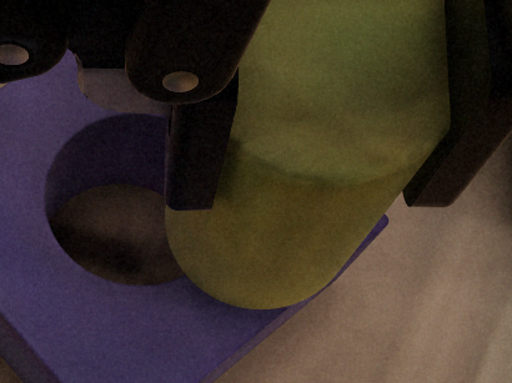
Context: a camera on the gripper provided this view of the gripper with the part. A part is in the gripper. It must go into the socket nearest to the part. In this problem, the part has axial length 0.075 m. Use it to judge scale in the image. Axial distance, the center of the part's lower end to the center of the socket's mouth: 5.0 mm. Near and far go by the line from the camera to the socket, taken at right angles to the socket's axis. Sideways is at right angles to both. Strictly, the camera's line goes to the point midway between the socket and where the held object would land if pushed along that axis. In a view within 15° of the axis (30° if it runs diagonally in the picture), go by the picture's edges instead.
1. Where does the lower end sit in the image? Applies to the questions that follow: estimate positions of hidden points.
(259, 218)
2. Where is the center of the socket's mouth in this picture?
(138, 196)
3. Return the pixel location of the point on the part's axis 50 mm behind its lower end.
(301, 122)
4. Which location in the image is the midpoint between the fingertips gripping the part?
(304, 150)
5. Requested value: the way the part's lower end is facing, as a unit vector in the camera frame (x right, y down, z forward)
[0.05, 0.17, 0.98]
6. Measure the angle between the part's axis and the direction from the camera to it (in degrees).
19°
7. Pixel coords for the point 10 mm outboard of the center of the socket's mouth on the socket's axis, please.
(143, 176)
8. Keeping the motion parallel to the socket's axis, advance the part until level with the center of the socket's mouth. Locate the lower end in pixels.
(254, 227)
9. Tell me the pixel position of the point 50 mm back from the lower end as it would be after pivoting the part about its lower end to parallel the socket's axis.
(329, 96)
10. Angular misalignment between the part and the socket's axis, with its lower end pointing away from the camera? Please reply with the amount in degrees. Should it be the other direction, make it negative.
7
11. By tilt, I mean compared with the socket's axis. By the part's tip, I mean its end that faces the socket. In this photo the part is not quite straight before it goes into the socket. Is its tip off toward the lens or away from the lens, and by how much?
Away from the lens, 7°
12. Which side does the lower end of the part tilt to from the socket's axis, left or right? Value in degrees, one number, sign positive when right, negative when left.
3
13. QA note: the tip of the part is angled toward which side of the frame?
Right
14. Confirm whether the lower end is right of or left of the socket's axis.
Right
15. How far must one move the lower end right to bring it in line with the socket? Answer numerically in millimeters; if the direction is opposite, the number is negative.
-24.7
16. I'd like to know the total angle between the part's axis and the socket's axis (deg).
7°
